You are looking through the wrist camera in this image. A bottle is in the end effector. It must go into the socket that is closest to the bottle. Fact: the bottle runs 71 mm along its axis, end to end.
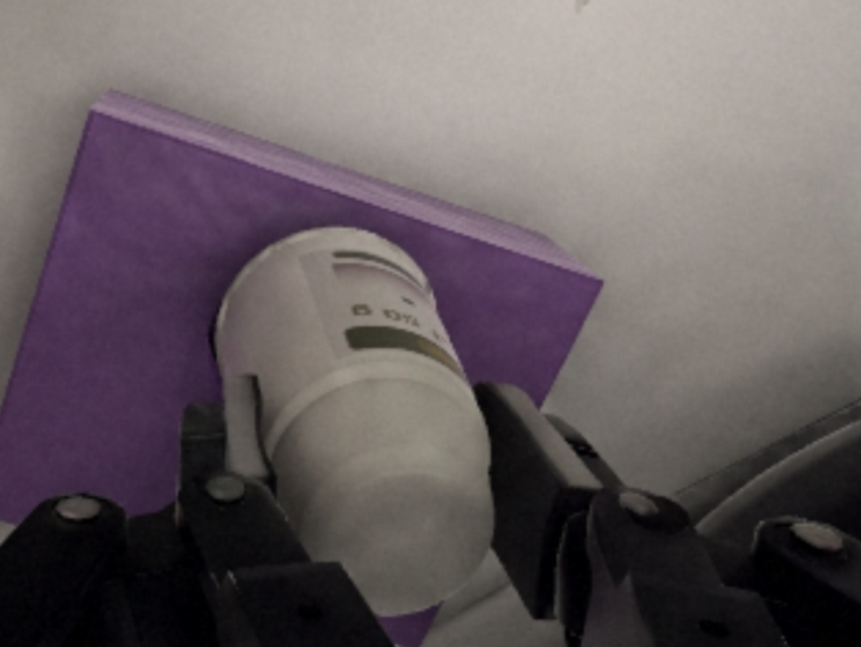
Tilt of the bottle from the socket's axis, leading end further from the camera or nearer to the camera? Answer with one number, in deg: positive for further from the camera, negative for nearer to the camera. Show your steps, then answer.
Leading end at (324, 332)
50 mm back along its center line: (368, 463)
If it were straight, that would be at (358, 445)
The difference has a component of 19.6 px further from the camera
At about 5.68 px/mm, that's 19.6 / 5.68 = 3.5 mm
Its rear end leans asin(3.5 / 50) = 4° that way, so its leading end points nearer to the camera
Answer: -4
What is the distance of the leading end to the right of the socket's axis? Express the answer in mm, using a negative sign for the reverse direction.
3.1
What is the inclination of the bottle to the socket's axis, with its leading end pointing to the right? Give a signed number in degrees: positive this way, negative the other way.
-1
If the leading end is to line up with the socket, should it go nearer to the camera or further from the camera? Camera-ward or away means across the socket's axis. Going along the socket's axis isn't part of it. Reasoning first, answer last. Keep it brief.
Leading end at (324, 332), socket at (315, 355)
Gap along the axis ≈ 4.4 mm
Pushed straight in, it lands at (322, 325)
Its miss has a component of 27.7 px nearer to the camera
Scale that way ≈ 4.37 px/mm
Offset = 27.7 / 4.37 = 6.3 mm
Answer: Further
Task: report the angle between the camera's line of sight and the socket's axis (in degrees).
23
